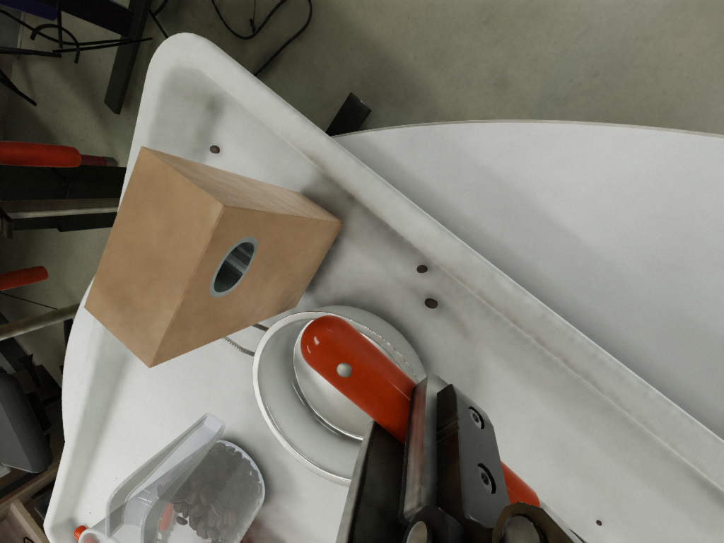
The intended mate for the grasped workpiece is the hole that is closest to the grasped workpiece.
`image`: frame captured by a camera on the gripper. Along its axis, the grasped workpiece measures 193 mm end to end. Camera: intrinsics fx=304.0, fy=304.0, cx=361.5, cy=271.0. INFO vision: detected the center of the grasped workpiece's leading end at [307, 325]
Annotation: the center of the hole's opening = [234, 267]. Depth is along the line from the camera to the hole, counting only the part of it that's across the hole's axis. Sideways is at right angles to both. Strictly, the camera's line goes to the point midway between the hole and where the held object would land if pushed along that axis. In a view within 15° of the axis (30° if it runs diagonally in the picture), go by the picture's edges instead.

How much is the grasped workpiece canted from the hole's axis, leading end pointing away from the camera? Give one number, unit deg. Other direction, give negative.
-11
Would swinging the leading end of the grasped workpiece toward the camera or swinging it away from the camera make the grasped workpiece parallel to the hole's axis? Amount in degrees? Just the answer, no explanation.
away, 11°
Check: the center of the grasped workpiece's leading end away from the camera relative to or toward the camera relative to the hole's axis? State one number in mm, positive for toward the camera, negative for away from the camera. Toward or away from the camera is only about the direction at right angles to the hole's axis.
-4.2
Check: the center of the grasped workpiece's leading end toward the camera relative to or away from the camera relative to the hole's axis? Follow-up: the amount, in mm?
away, 4.2 mm
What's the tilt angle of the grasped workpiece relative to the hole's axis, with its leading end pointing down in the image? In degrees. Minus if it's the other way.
-3
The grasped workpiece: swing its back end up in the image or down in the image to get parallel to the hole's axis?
up
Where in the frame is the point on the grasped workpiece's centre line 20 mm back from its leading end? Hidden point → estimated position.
[356, 368]
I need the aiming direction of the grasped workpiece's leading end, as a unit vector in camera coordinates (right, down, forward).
[-0.76, -0.65, 0.02]
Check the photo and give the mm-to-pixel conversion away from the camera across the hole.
1.7
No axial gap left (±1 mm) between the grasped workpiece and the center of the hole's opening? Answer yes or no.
no
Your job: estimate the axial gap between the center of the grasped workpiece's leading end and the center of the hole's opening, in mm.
29.3 mm
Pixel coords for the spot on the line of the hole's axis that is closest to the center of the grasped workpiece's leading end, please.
[305, 322]
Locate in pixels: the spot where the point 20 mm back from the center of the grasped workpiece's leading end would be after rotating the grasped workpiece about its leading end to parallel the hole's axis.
[359, 365]
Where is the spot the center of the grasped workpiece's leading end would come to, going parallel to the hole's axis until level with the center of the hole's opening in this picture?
[239, 272]
